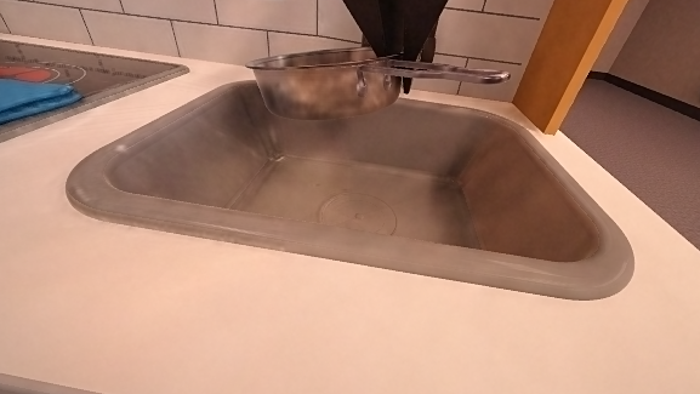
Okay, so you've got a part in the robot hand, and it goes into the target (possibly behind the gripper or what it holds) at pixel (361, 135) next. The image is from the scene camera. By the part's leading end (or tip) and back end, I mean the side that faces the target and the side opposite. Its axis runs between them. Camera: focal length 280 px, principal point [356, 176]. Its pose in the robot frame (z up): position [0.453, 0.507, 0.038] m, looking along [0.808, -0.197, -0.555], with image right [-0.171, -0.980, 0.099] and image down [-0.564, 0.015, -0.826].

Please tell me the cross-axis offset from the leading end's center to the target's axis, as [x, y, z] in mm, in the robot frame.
[-28.8, -14.6, 0.0]
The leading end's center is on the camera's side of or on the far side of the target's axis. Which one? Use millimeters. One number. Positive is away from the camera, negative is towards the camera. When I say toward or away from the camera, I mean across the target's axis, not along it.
25.8
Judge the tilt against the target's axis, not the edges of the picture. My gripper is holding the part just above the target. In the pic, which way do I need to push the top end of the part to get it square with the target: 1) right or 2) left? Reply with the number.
1
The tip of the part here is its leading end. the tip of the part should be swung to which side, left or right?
left
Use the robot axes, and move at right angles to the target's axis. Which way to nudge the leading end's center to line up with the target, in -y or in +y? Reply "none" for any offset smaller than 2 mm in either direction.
-y
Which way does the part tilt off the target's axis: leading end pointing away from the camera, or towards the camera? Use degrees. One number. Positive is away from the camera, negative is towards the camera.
-5
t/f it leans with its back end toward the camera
false
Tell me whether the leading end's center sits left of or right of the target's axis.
Left
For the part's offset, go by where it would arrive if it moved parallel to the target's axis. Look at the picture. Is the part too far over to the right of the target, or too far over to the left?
left
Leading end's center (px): [334, 102]
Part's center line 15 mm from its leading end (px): [331, 79]
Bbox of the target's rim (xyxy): [58, 78, 648, 278]
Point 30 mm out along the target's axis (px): [367, 86]
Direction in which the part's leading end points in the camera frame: [0.08, 0.88, 0.47]
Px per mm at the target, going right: 1.6
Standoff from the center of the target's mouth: 9.9 mm
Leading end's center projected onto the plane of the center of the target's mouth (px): [333, 116]
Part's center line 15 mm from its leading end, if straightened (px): [335, 79]
